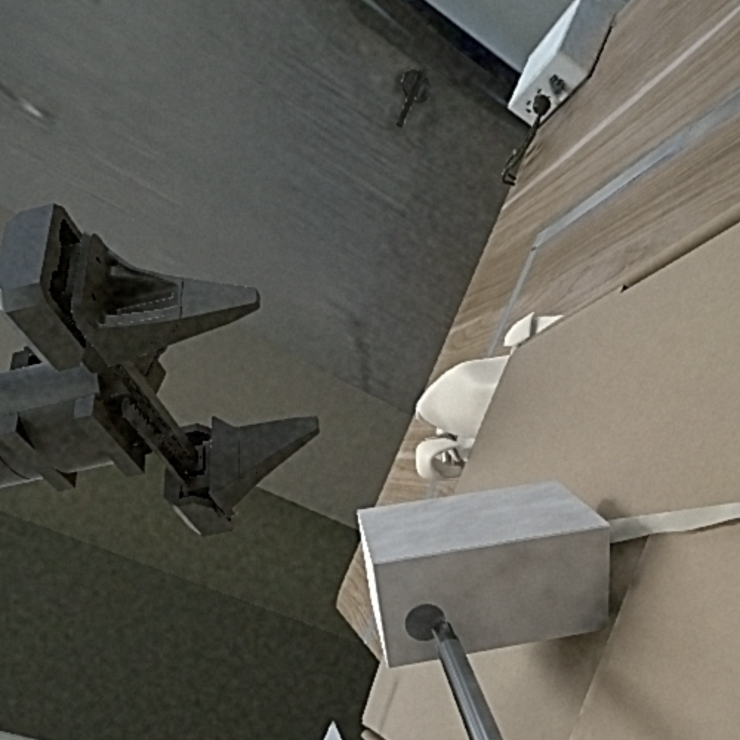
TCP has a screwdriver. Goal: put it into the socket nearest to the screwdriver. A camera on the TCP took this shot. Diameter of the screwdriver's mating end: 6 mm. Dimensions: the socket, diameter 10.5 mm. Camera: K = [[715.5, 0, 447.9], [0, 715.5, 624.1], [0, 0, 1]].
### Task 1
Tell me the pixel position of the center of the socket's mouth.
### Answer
(425, 622)
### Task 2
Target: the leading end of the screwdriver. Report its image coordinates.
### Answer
(439, 623)
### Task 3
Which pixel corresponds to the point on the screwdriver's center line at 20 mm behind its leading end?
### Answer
(454, 662)
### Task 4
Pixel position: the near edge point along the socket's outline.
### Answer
(418, 605)
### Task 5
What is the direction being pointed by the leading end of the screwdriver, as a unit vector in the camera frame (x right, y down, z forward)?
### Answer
[-0.19, -0.44, 0.88]
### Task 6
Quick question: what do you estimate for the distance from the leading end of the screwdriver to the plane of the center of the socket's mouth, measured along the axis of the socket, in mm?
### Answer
3 mm
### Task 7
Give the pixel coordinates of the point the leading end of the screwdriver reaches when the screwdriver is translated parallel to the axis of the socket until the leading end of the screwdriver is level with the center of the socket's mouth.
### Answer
(437, 618)
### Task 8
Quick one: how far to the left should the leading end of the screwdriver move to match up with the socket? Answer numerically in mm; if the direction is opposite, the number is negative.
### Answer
3
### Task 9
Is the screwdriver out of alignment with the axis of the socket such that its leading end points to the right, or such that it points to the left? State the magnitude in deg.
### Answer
0°
